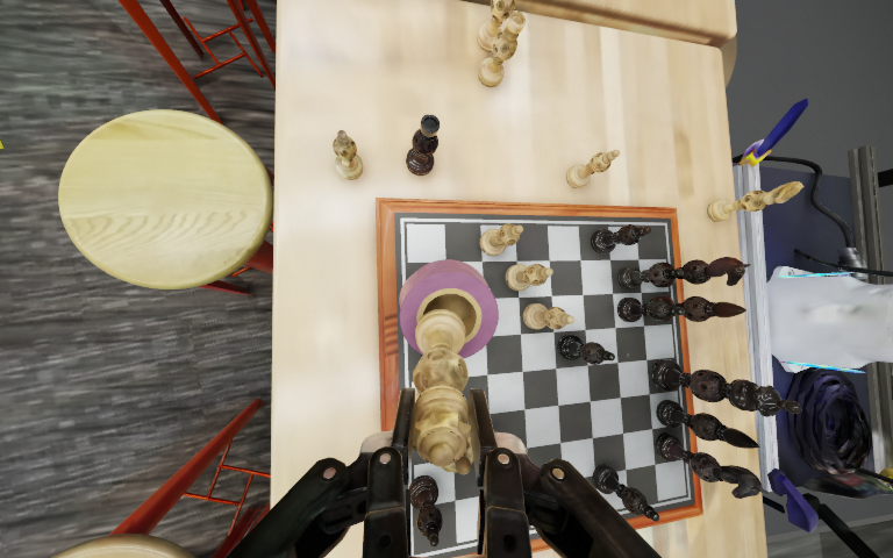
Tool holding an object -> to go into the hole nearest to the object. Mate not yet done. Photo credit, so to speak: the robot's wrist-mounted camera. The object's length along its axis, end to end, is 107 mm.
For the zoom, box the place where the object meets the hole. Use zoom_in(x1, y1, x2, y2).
zoom_in(320, 190, 580, 450)
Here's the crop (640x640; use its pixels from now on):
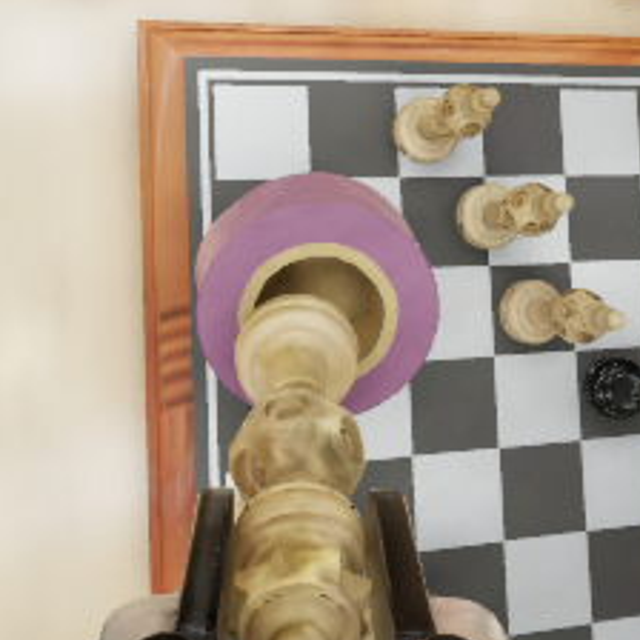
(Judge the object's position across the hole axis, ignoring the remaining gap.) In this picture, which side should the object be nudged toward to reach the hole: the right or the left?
It should be nudged toward the right.
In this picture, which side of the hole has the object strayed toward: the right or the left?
It has strayed toward the left.
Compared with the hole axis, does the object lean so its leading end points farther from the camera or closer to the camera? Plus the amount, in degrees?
farther, 1.2°
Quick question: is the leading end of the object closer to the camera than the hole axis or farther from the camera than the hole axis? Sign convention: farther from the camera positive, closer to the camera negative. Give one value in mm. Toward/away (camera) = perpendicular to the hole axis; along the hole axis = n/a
4.2
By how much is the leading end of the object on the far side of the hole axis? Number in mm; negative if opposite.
4.2
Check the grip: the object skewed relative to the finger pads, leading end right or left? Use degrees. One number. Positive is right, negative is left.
-1.2
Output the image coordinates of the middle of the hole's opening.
(319, 318)
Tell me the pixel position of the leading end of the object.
(297, 350)
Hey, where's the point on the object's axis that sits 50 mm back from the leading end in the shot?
(303, 451)
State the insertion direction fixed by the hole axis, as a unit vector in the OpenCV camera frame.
[-0.07, -0.33, 0.94]
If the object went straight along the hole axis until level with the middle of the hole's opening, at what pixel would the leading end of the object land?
(295, 334)
